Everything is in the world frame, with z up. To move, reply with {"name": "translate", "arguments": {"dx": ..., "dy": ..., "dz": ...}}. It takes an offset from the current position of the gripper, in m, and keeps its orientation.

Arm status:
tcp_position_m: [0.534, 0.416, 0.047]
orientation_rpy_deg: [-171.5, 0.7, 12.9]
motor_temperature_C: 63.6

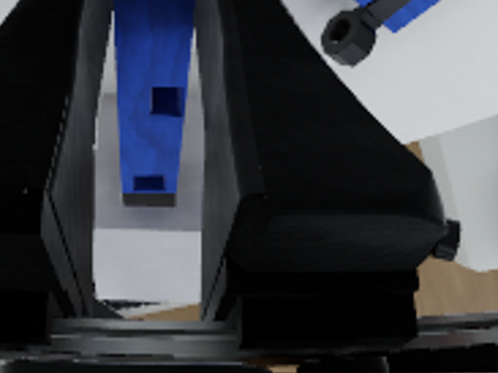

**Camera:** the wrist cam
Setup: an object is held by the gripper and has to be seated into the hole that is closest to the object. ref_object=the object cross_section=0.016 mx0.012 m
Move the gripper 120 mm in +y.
{"name": "translate", "arguments": {"dx": 0.000, "dy": 0.120, "dz": 0.000}}
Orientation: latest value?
[-171.5, 0.7, 12.9]
